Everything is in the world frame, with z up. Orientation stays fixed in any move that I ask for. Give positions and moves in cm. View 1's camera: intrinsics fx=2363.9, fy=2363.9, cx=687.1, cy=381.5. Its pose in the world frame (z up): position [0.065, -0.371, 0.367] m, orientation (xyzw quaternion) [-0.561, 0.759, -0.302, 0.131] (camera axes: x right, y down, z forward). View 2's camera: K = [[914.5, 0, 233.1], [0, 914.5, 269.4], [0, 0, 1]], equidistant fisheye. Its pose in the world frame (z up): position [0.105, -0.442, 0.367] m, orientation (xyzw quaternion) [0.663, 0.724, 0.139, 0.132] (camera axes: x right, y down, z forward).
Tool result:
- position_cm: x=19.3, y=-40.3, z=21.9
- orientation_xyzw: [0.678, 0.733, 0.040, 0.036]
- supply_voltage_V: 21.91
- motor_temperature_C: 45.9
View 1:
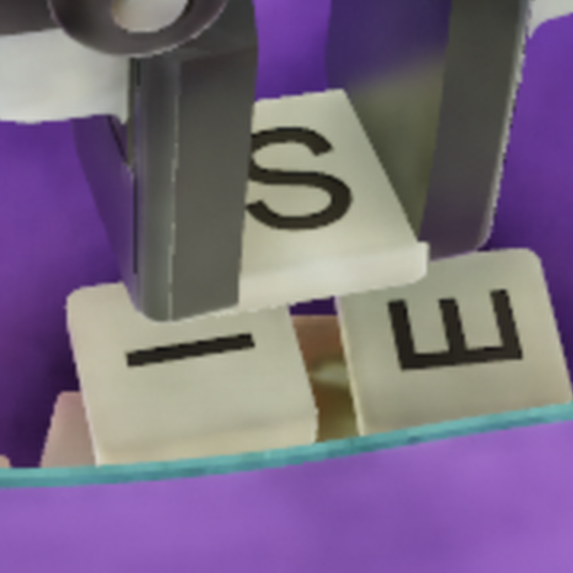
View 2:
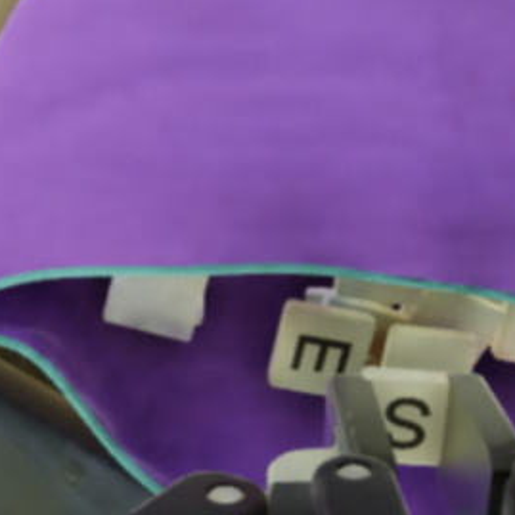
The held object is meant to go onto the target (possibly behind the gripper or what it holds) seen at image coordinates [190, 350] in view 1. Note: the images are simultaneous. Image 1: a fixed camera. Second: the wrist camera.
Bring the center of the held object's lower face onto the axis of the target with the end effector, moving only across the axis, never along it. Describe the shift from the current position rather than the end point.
x=0.1, y=0.8, z=0.0
